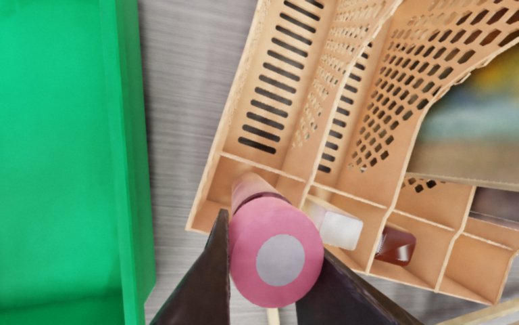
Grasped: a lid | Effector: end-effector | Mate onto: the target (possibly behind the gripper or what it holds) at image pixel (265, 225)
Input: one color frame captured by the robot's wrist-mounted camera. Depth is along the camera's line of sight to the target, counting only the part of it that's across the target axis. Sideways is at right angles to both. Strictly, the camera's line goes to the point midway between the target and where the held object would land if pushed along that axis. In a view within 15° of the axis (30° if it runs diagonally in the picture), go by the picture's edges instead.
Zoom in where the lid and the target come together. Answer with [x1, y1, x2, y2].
[220, 160, 360, 300]
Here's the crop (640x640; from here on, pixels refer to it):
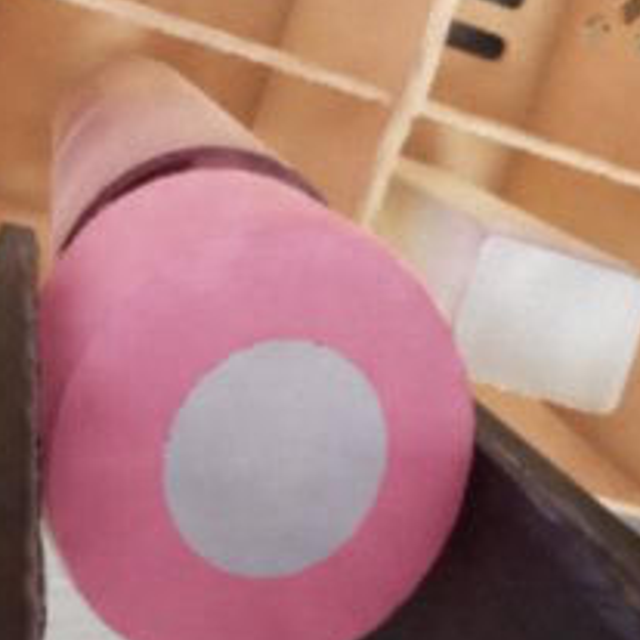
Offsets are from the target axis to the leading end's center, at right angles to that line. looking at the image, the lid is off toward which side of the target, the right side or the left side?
the left side
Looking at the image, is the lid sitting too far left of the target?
Yes
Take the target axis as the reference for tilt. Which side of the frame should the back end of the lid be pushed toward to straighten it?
Left
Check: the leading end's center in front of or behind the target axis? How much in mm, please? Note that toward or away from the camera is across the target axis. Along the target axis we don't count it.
behind, 2 mm
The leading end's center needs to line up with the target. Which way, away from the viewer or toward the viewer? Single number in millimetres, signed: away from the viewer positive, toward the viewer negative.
-2
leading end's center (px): (209, 349)
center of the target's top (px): (206, 300)
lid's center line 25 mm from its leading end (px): (278, 458)
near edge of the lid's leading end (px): (139, 186)
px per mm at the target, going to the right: 7.6
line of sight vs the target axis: 25 degrees
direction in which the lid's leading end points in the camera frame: [-0.22, 0.00, 0.98]
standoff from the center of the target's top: 8 mm
